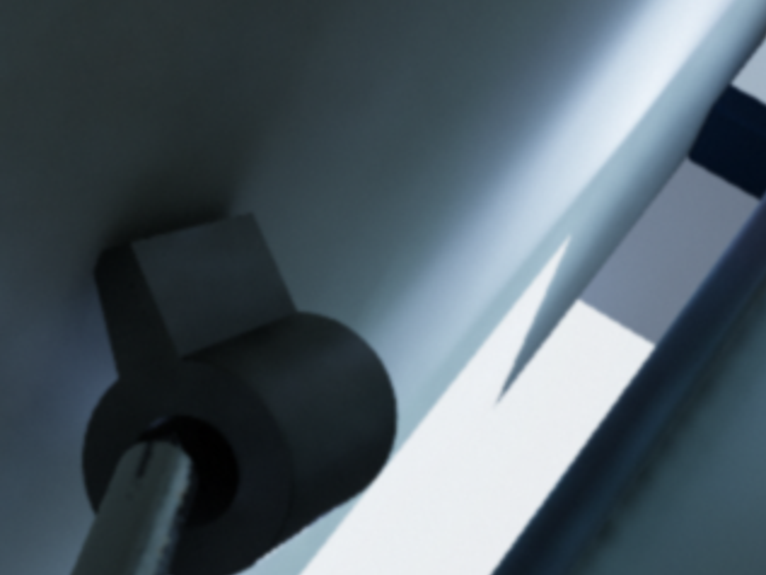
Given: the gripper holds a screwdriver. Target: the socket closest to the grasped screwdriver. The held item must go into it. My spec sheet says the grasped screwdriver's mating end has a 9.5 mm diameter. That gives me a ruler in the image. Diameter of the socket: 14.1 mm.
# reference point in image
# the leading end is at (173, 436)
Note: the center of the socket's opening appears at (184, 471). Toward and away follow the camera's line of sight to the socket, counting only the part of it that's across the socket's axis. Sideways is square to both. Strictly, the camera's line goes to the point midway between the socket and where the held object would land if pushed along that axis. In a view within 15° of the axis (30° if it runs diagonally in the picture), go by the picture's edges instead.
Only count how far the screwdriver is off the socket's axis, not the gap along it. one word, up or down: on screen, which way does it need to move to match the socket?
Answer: down

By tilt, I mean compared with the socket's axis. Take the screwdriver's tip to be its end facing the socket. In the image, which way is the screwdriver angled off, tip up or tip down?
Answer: Tip up

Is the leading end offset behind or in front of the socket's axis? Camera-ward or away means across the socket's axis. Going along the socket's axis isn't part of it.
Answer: In front

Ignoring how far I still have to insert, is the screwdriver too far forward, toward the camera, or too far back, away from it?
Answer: It's too far forward.

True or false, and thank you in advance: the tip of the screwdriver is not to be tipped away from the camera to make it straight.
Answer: True

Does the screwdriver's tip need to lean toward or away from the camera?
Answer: It needs to lean toward the camera.

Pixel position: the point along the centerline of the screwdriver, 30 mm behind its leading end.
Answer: (130, 554)

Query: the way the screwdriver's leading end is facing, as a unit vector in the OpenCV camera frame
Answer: [0.17, -0.39, 0.90]

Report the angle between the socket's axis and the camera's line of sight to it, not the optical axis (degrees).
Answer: 26°

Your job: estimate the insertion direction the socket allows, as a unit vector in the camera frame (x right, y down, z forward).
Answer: [0.42, -0.17, 0.89]

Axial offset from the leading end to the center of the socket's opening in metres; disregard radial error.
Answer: 0.003 m

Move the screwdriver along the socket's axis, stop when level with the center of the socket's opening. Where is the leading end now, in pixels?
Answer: (184, 431)

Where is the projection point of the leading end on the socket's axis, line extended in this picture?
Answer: (173, 477)

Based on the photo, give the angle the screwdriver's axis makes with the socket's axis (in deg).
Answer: 19°
